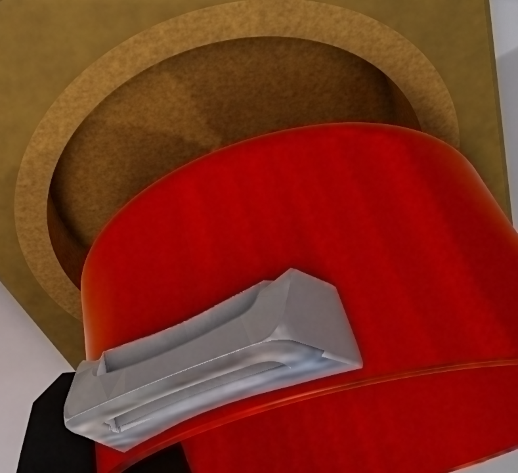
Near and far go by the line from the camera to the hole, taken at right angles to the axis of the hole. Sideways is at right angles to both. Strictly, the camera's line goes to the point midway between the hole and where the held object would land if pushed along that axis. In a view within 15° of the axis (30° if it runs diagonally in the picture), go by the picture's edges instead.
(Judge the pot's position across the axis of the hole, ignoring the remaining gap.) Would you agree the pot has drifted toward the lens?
Yes
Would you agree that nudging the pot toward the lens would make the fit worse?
Yes
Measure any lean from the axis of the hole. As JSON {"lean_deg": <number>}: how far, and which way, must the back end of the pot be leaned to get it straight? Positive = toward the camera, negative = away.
{"lean_deg": 18}
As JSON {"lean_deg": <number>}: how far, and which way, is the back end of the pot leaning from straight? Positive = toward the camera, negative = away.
{"lean_deg": -18}
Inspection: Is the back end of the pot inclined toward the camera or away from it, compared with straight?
The back end is inclined 18° away from the camera.
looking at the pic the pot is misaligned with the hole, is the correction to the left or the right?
to the left
